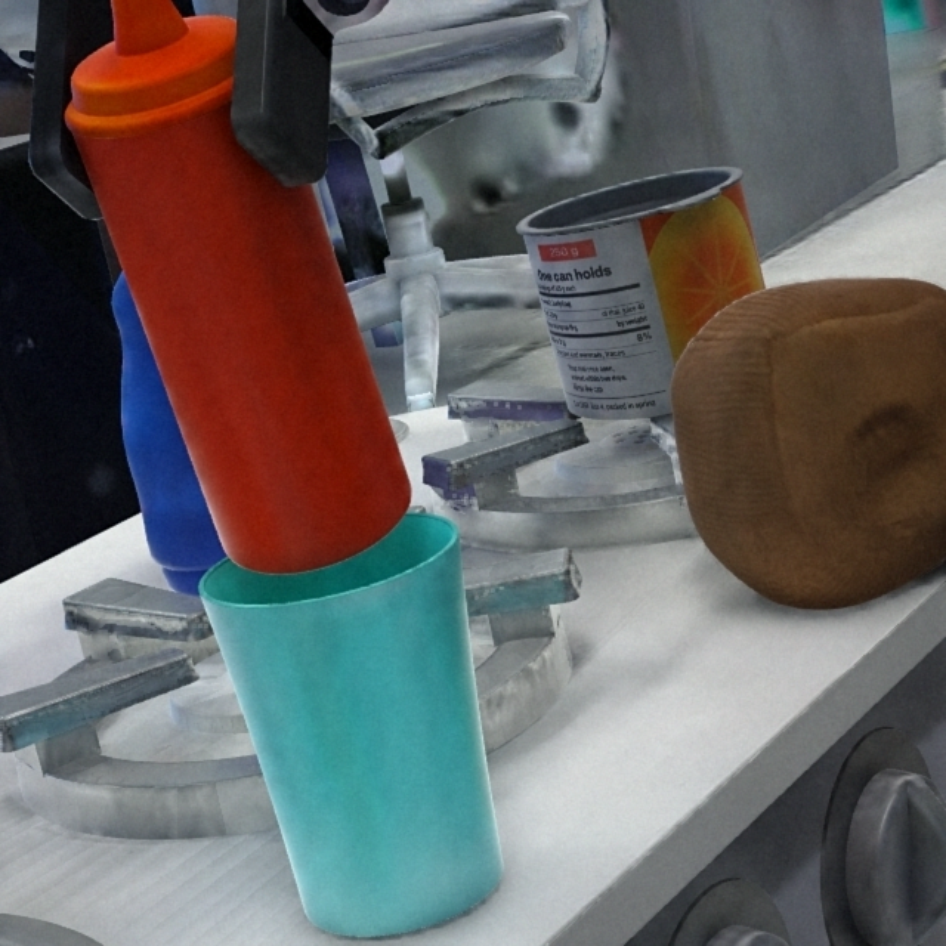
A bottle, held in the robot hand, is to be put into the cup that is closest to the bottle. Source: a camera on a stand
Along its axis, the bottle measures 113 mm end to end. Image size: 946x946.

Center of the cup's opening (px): (328, 556)
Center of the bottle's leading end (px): (318, 520)
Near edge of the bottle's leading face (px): (332, 569)
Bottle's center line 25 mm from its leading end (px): (277, 403)
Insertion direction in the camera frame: [0.20, 0.94, 0.26]
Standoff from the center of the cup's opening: 7.2 mm
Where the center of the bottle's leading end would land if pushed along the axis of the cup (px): (327, 557)
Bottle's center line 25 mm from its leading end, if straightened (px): (288, 388)
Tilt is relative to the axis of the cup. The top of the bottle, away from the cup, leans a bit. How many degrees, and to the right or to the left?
6° to the left
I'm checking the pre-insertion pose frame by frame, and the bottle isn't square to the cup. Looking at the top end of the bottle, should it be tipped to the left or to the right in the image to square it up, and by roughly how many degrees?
To the right, about 6°
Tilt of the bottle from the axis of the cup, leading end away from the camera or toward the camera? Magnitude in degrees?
14° away
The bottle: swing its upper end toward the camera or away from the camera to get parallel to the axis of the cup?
Away
